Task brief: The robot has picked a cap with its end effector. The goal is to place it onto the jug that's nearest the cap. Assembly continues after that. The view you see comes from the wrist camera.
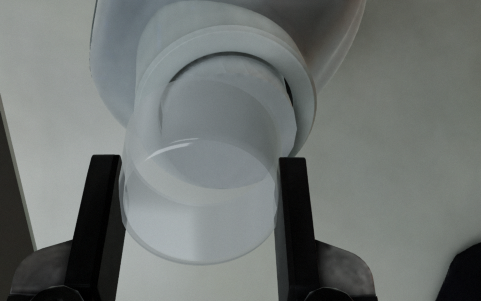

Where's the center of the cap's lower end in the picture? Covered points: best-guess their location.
[203, 146]
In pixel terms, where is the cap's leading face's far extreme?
[210, 205]
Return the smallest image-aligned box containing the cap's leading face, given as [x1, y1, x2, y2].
[125, 76, 281, 205]
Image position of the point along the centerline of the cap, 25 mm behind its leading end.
[200, 203]
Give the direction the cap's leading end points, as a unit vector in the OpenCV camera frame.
[-0.02, -0.59, 0.81]
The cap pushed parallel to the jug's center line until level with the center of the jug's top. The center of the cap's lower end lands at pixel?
[203, 139]
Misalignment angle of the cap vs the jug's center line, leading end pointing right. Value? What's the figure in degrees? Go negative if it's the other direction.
4
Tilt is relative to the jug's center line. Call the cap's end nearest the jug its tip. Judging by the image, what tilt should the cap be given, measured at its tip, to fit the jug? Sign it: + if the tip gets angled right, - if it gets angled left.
-4°
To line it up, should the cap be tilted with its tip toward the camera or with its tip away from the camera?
Tilt it 3° with its tip away from the camera.
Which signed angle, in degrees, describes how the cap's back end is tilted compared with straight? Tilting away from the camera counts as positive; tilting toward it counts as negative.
+3°
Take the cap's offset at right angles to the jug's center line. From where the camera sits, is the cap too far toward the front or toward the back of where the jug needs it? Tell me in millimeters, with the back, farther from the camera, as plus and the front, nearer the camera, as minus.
+0.8 mm
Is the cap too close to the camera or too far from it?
Too far
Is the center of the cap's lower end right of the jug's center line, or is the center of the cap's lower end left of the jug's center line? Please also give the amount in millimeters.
Left, 8.1 mm
